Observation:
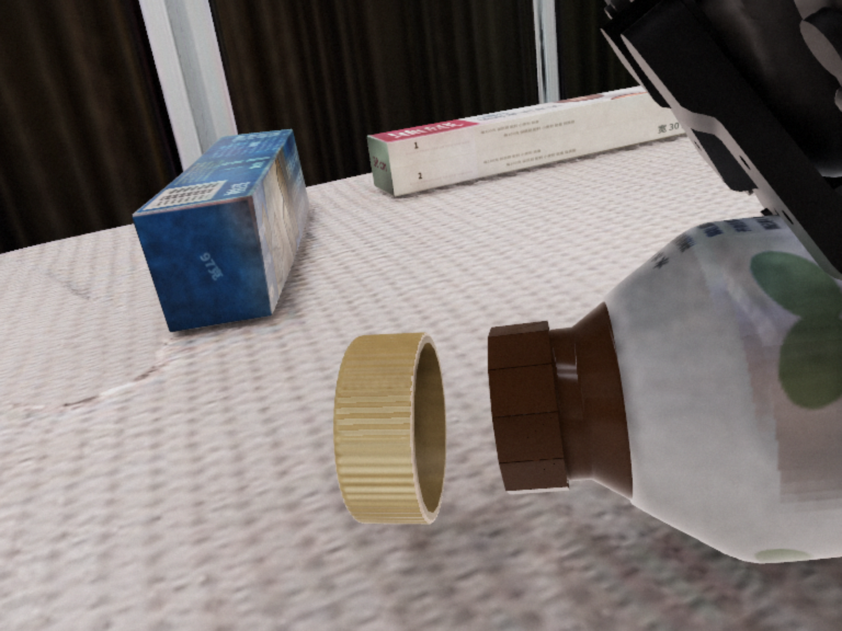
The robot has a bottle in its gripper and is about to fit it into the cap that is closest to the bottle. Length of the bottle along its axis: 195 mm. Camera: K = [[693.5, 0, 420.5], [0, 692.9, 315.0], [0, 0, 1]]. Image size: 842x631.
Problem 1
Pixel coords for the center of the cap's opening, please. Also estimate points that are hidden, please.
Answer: (431, 426)

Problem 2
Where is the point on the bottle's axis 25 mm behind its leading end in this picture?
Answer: (632, 397)

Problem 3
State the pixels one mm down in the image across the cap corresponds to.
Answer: 5.0

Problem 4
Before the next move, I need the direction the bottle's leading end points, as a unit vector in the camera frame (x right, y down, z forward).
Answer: [-0.97, 0.13, 0.20]

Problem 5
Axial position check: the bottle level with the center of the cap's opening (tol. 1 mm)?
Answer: No

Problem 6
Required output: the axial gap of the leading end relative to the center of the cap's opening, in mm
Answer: 14 mm

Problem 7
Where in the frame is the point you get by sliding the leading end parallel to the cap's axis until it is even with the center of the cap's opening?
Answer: (428, 411)

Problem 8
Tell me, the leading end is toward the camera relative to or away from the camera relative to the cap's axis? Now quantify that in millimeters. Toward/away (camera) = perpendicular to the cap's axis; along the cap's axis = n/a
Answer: Toward, 3 mm

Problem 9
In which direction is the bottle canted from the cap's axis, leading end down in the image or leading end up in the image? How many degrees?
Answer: Down, 4.2 degrees

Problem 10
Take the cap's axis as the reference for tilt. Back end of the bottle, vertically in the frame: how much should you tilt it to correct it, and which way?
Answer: 4.2°, down

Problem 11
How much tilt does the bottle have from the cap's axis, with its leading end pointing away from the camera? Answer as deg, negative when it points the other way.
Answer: 0.9

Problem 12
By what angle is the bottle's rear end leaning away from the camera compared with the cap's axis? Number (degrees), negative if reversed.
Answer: -0.9

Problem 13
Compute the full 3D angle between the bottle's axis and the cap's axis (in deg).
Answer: 4.3 degrees
